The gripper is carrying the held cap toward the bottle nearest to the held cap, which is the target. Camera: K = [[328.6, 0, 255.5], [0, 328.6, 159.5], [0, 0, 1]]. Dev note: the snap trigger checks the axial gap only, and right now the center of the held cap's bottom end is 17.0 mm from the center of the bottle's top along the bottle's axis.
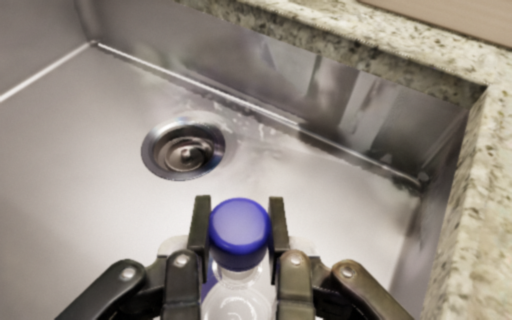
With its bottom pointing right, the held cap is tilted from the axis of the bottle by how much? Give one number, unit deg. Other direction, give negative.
0
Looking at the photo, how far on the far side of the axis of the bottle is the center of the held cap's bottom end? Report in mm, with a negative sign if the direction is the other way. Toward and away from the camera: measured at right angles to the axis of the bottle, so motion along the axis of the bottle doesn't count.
-3.0
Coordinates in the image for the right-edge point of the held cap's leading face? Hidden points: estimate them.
(267, 243)
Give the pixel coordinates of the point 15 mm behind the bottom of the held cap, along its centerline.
(239, 229)
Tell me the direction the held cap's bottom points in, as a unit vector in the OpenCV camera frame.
[-0.06, 0.65, 0.76]
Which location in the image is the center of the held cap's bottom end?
(238, 243)
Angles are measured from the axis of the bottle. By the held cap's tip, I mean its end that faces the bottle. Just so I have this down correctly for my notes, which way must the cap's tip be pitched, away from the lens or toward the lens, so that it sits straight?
Away
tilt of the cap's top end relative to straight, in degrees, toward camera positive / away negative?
-3°
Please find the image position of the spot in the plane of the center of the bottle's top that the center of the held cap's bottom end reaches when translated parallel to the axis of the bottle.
(238, 256)
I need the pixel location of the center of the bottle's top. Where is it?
(238, 250)
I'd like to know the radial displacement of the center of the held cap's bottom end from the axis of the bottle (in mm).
3.0 mm
